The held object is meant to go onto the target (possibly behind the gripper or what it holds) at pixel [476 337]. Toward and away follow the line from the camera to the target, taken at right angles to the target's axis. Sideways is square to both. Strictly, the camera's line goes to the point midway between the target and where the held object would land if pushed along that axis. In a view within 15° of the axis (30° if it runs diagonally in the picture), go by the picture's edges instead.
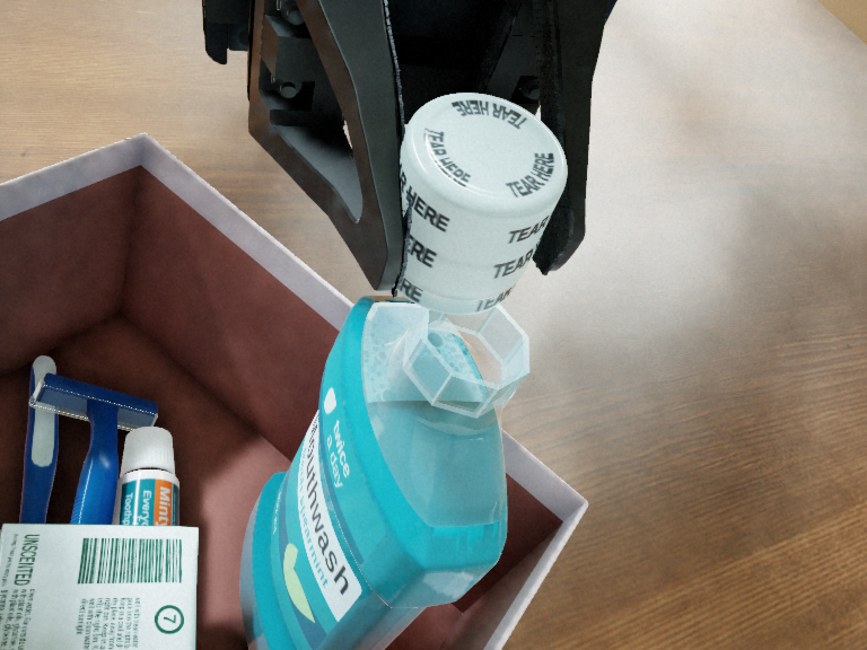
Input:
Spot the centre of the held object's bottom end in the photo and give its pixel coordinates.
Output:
[446, 256]
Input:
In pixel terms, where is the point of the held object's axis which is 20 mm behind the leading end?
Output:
[471, 194]
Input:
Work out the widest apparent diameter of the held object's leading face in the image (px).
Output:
147
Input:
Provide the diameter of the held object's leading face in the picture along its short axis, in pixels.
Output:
111
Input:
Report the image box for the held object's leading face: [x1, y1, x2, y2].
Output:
[374, 201, 516, 318]
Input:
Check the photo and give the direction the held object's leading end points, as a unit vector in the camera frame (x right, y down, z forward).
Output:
[-0.23, 0.54, 0.81]
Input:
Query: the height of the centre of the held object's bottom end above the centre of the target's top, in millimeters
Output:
6.3
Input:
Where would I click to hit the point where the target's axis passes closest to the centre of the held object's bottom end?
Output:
[489, 318]
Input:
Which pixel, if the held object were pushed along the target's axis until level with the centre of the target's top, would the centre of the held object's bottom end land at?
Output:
[435, 276]
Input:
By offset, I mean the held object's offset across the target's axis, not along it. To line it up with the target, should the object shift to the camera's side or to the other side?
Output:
the camera's side
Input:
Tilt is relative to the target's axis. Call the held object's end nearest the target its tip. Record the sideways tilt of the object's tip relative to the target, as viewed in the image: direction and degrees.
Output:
Right, 5°
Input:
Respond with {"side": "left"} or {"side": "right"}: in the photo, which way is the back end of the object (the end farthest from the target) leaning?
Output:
{"side": "left"}
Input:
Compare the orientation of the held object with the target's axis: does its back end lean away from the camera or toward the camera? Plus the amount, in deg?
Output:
10 degrees toward
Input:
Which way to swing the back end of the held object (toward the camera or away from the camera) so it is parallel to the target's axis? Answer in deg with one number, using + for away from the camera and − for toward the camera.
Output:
10
